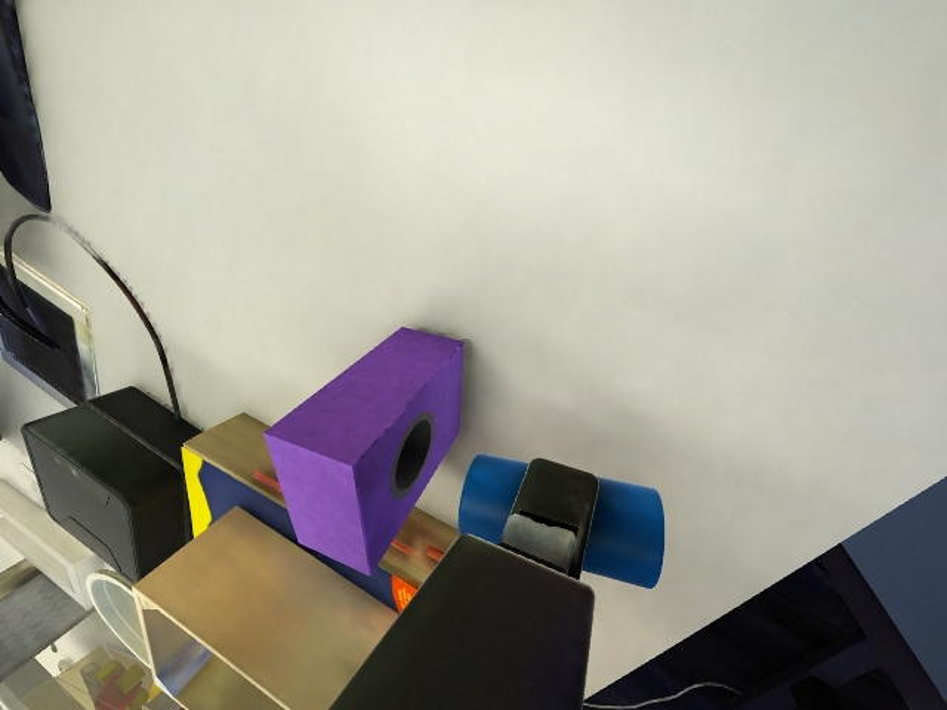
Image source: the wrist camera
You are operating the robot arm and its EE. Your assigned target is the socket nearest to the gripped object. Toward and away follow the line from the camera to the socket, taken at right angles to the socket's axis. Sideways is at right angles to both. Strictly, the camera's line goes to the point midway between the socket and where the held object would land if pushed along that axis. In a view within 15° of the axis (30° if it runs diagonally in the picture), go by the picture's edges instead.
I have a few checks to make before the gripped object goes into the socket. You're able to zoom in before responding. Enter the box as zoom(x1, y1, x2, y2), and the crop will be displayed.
zoom(270, 220, 760, 710)
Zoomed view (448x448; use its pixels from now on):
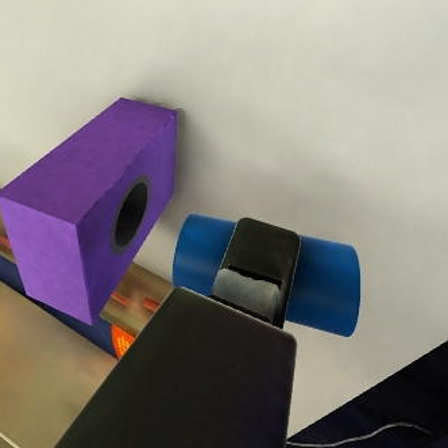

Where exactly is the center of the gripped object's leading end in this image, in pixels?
(183, 249)

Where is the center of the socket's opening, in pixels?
(132, 214)

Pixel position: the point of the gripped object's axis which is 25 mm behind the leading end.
(247, 265)

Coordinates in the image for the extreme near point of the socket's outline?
(121, 209)

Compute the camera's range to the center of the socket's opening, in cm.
16.7 cm

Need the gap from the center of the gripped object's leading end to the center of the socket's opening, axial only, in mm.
32.8

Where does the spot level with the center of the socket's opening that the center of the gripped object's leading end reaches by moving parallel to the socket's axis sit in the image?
(111, 223)

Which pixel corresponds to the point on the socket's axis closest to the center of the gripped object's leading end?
(196, 236)

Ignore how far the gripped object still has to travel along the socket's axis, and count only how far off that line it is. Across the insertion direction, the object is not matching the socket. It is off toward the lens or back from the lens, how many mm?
Toward the lens, 19.5 mm.

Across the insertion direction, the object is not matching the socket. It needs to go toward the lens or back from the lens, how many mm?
Back from the lens, 19.5 mm.

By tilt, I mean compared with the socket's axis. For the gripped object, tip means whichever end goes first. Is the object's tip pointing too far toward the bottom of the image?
Yes

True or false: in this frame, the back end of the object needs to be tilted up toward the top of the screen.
False

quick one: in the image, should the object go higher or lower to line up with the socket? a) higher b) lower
a
